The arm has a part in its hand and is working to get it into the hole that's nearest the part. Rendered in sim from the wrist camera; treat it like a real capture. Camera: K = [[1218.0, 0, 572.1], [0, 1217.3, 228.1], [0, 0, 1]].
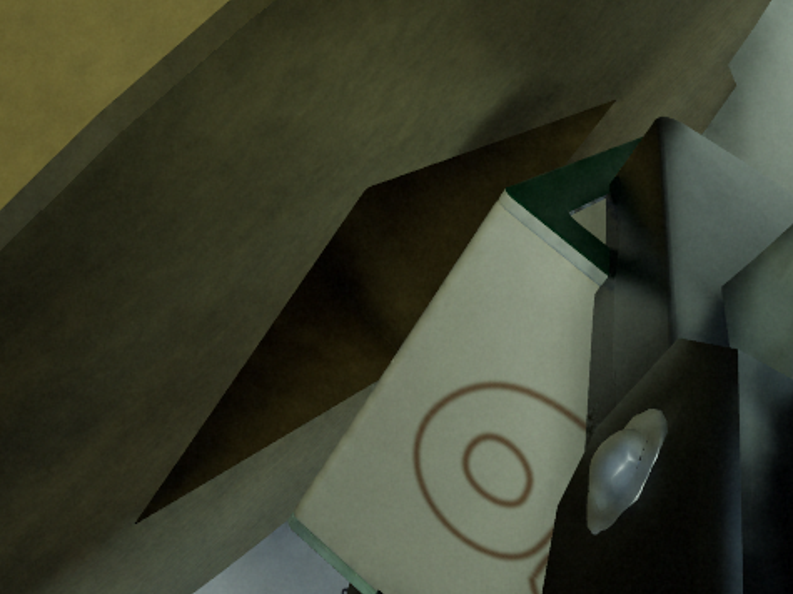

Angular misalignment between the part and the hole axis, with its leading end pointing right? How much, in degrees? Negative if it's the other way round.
-6
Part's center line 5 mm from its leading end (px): [531, 351]
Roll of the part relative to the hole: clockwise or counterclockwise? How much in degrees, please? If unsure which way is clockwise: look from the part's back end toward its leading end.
Clockwise, 7°
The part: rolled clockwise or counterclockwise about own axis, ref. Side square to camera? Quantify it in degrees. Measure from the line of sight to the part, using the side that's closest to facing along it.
Counterclockwise, 27°
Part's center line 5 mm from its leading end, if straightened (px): [526, 357]
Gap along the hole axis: 5 mm
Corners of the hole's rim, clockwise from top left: [366, 187], [617, 98], [408, 362], [132, 526]
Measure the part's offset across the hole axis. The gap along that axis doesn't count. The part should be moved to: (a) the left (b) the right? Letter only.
a
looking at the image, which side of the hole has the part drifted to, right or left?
right
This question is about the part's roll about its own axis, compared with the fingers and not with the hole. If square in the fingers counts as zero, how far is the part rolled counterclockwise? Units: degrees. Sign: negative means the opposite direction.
-1
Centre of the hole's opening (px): [392, 297]
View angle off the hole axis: 77°
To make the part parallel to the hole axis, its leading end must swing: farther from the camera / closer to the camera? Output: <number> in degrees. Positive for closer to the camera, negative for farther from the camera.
1
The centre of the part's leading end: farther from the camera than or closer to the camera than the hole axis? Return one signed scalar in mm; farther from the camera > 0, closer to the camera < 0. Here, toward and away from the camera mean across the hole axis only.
3
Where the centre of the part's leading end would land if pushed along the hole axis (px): [438, 265]
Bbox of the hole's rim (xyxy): [132, 98, 617, 526]
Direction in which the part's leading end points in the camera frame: [-0.77, -0.62, 0.18]
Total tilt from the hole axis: 6°
